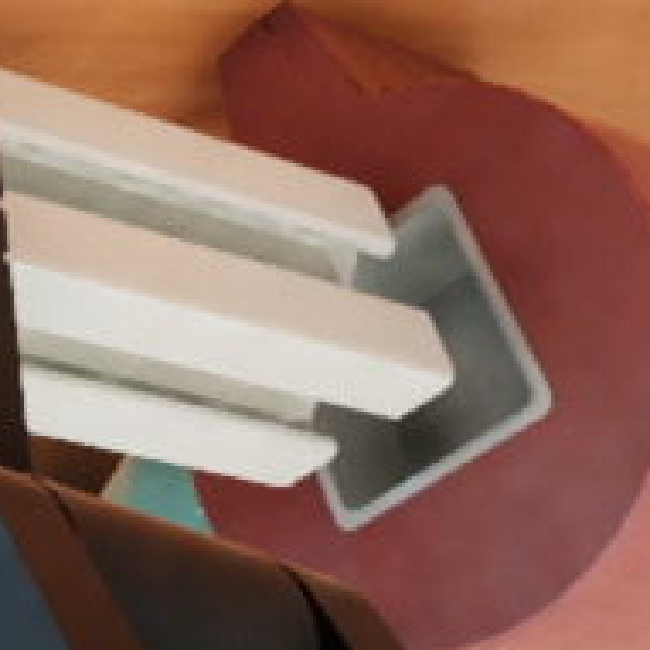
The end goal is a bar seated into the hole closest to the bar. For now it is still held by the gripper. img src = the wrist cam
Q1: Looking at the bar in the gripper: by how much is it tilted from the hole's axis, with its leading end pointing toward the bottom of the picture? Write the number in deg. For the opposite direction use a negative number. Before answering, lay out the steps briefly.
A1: Leading end at (322, 336)
30 mm back along its center line: (75, 269)
If it were straight, that would be at (74, 263)
The difference has a component of 5.9 px toward the bottom of the picture
At about 11.67 px/mm, that's 5.9 / 11.67 = 0.5 mm
Its tail end leans asin(0.5 / 30) = 1° that way, so its leading end points toward the top of the picture
Final answer: -1

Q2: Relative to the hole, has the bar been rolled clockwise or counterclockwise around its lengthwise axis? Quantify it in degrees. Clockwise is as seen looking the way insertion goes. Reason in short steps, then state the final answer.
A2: Across its leading end, its midline runs from (284, 242) to (364, 439)
Matched to the hole, that would run from (282, 243) to (366, 438)
So it's rolled about 1° clockwise
Final answer: 1 degree clockwise

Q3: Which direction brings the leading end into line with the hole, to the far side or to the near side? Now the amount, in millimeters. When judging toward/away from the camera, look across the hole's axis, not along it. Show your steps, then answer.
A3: Leading end at (322, 336), hole at (392, 357)
Gap along the axis ≈ 11.8 mm
Pushed straight in, it lands at (410, 362)
Its miss has a component of 18.8 px to the near side
Scale that way ≈ 8.86 px/mm
Offset = 18.8 / 8.86 = 2.1 mm
Final answer: 2.1 mm to the far side

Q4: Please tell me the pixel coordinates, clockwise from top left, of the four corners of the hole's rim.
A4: (269, 320), (437, 197), (538, 400), (347, 516)

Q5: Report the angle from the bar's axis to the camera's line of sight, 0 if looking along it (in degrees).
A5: 42
